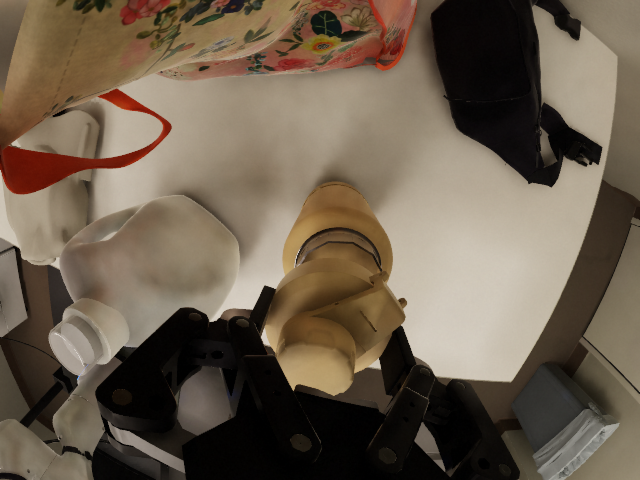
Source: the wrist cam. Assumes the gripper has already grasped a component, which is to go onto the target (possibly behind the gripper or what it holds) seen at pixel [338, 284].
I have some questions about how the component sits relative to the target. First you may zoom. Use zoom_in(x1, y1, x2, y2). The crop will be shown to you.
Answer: zoom_in(240, 210, 440, 410)
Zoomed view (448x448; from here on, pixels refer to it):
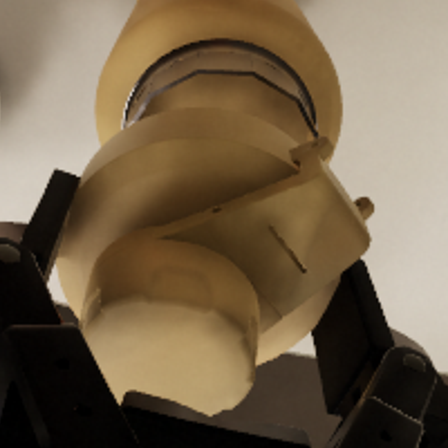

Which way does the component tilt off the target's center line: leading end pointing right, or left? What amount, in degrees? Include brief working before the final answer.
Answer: Leading end at [201, 228]
30 mm back along its center line: [196, 294]
If it were straight, that would be at [199, 296]
The difference has a component of 3.2 px left
At about 4.44 px/mm, that's 3.2 / 4.44 = 0.7 mm
Its back end leans asin(0.7 / 30) = 1° that way, so its leading end points right
Answer: 1° right

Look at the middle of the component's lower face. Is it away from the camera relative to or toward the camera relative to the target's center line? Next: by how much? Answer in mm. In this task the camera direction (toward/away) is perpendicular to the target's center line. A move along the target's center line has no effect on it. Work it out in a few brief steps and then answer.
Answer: Leading end at [201, 228], target at [221, 165]
Gap along the axis ≈ 32.4 mm
Pushed straight on, it lands at [202, 174]
Its miss has a component of 8.6 px away from the camera
Scale that way ≈ 2.91 px/mm
Offset = 8.6 / 2.91 = 3.0 mm
Answer: 3.0 mm away

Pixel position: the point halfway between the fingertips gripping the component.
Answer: [200, 235]

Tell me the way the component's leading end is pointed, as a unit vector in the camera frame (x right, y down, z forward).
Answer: [0.06, -0.28, 0.96]

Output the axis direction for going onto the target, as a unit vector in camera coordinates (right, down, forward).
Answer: [0.04, -0.29, 0.95]

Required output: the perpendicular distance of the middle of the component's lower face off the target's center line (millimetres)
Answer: 6.6

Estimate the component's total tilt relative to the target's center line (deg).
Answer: 2
